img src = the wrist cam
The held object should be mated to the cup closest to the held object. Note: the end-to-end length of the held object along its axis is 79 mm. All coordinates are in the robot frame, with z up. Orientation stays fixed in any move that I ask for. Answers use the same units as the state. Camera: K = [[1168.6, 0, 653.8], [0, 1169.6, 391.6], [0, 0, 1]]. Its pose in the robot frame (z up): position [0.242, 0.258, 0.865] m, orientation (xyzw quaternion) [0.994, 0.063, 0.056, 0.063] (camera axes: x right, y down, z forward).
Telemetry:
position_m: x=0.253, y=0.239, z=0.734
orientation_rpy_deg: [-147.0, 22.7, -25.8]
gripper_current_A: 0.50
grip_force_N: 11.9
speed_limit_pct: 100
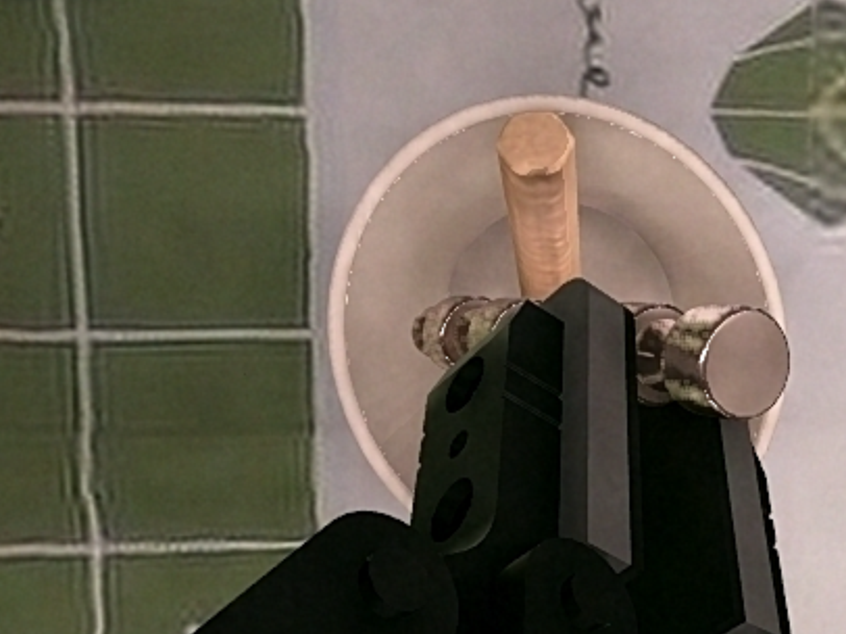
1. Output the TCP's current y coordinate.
0.239

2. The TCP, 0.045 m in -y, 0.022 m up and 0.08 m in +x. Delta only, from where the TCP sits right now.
x=0.080, y=-0.045, z=0.022

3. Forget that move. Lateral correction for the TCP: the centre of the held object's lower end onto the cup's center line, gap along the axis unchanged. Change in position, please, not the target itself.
x=0.019, y=0.000, z=0.000
